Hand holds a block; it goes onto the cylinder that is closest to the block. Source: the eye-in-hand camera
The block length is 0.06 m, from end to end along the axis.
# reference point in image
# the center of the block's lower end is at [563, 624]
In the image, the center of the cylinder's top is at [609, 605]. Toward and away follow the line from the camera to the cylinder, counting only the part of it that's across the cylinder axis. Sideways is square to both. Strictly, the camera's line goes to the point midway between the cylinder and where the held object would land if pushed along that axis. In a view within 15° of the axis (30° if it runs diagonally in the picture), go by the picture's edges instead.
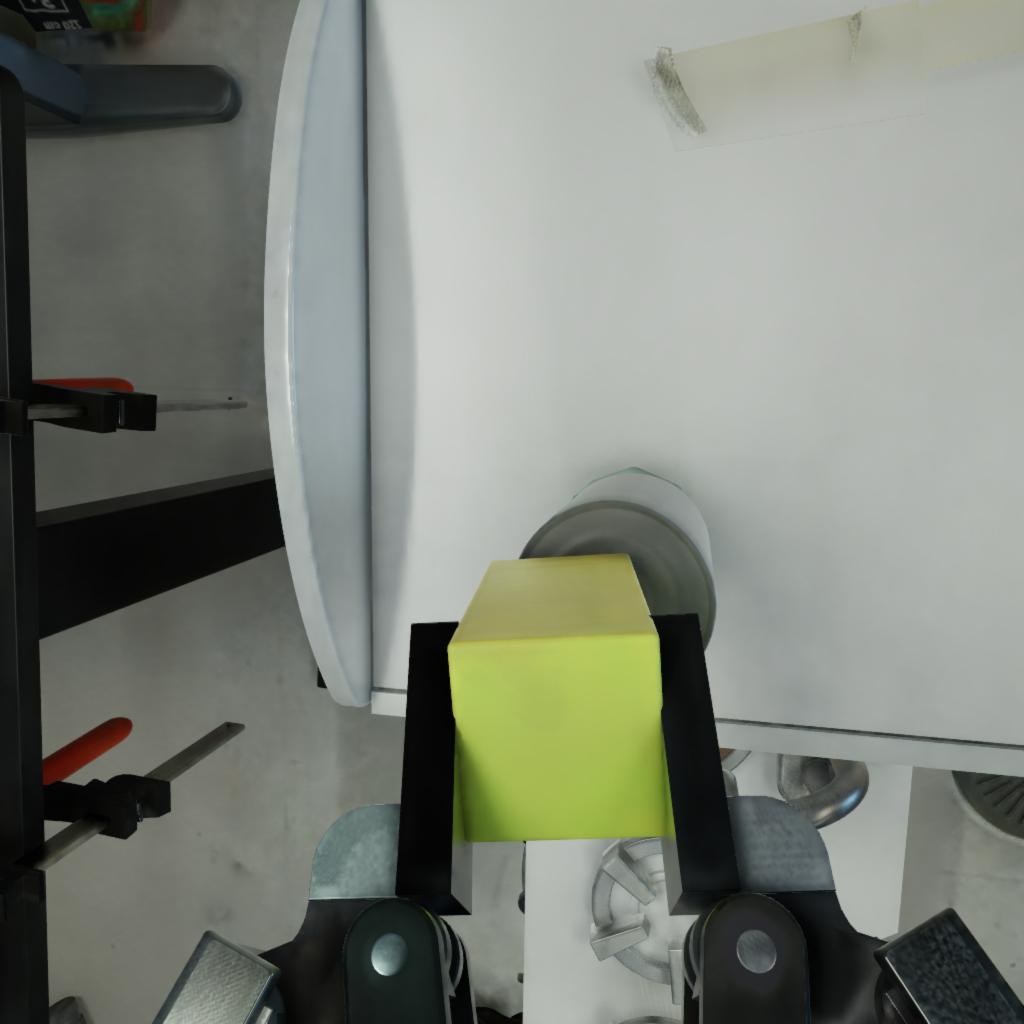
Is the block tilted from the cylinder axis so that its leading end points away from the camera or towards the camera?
away
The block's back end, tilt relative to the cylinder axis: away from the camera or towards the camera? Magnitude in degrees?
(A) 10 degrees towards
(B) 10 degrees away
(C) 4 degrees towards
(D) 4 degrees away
C
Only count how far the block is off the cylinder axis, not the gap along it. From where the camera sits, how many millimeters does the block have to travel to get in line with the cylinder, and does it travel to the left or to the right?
6.9 mm, to the right
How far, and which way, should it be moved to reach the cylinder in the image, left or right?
6.9 mm right
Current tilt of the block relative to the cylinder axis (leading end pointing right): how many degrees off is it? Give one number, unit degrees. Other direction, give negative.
-7
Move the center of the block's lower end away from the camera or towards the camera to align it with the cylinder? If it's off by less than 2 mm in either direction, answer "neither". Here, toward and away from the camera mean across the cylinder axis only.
towards
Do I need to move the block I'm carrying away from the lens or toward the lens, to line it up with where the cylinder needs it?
I need to move it toward the lens.
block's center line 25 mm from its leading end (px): [561, 662]
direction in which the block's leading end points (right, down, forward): [0.07, -0.13, 0.99]
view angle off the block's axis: 15 degrees
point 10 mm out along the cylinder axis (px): [604, 618]
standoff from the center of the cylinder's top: 4.7 mm
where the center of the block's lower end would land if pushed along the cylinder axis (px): [566, 618]
